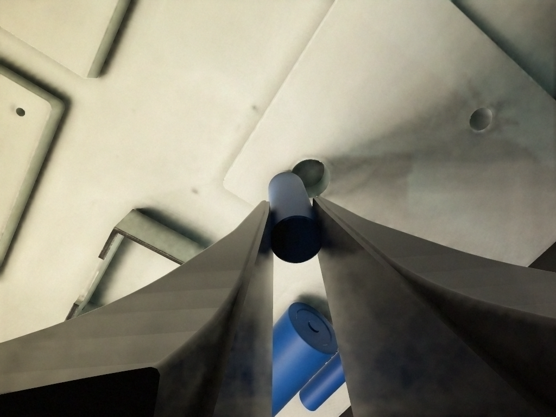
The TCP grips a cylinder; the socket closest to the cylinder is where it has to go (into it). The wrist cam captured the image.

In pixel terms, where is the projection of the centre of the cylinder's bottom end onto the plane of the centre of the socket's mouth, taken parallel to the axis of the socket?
[285, 188]
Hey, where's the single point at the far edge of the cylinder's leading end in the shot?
[291, 205]
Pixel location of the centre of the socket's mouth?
[309, 178]
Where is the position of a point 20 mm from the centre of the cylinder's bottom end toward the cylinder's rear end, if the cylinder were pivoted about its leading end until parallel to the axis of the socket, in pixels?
[289, 206]
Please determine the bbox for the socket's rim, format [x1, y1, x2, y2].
[290, 159, 329, 197]
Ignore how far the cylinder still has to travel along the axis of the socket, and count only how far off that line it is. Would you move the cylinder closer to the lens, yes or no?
Yes
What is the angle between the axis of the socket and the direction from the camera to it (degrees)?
19°
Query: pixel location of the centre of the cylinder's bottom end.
[286, 189]
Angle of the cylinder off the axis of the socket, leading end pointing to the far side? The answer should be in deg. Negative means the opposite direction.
1
